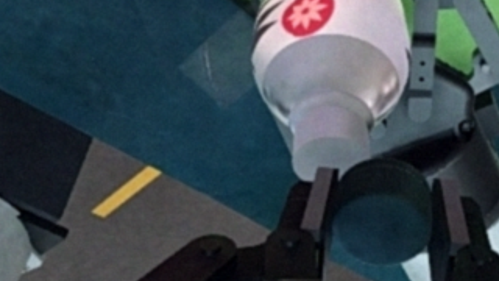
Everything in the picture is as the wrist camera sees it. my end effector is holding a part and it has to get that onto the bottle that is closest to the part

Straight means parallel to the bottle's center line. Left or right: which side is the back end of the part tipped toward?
Left

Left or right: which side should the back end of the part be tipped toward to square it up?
Right

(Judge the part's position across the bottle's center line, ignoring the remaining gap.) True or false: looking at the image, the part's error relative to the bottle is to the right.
True

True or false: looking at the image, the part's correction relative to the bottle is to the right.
False

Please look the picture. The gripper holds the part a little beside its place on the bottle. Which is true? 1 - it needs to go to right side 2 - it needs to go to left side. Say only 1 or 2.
2

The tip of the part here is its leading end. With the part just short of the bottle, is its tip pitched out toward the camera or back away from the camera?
Back away from the camera

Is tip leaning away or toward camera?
away
